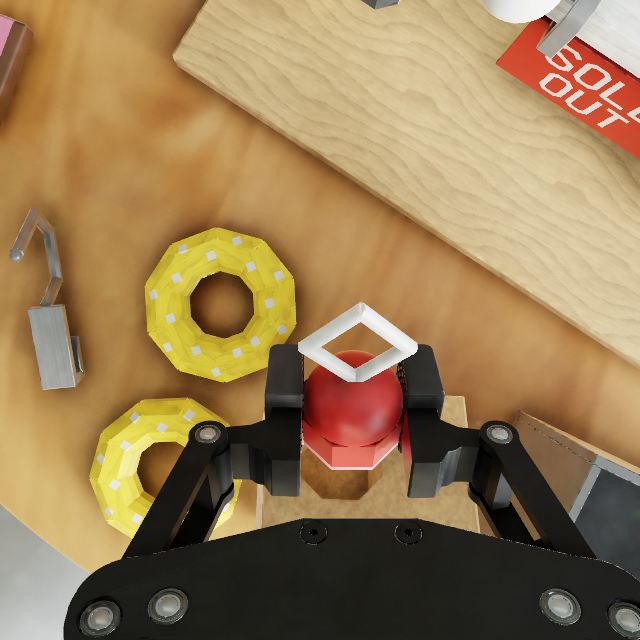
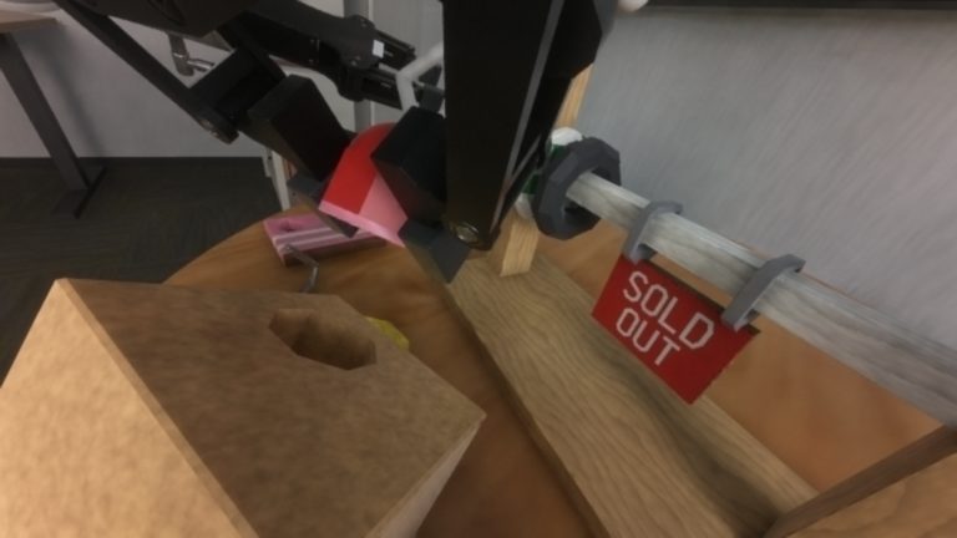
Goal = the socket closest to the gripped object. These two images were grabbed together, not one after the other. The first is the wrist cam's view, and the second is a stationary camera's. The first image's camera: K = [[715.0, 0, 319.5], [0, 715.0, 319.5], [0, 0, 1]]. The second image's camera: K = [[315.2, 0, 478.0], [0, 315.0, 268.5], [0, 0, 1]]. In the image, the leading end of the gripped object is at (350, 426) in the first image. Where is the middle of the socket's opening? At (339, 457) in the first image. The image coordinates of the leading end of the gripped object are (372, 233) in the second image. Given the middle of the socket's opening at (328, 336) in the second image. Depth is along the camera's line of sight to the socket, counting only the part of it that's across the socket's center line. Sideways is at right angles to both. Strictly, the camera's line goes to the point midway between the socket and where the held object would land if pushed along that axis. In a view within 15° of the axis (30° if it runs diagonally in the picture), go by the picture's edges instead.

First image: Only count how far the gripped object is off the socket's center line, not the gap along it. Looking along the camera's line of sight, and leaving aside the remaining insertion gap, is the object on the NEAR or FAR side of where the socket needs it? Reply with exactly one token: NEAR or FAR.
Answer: NEAR
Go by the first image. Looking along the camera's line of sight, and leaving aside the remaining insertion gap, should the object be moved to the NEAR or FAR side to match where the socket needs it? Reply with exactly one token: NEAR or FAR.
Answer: FAR
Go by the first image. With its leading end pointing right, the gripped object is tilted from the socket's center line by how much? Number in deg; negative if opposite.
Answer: 7.5
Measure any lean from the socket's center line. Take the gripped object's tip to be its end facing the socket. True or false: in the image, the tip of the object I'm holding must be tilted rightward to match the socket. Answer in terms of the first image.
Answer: False
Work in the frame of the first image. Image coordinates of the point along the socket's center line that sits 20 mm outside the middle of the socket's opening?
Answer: (352, 426)
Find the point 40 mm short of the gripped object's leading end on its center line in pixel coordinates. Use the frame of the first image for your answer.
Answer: (359, 332)
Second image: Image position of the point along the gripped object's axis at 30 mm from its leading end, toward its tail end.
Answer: (429, 107)
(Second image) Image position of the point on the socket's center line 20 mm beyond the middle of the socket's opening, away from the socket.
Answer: (371, 259)
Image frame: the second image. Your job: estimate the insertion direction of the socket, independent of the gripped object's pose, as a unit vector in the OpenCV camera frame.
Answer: [-0.50, 0.86, 0.05]
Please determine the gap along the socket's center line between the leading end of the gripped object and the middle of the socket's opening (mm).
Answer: 25.2 mm
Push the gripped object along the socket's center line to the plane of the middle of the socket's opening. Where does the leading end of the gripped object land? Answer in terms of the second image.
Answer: (316, 333)
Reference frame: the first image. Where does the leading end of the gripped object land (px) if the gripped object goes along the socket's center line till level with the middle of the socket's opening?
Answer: (334, 464)
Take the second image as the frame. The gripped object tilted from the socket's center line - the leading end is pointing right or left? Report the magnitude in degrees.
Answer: Right, 4.7°
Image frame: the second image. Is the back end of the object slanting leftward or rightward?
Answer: It slants leftward.
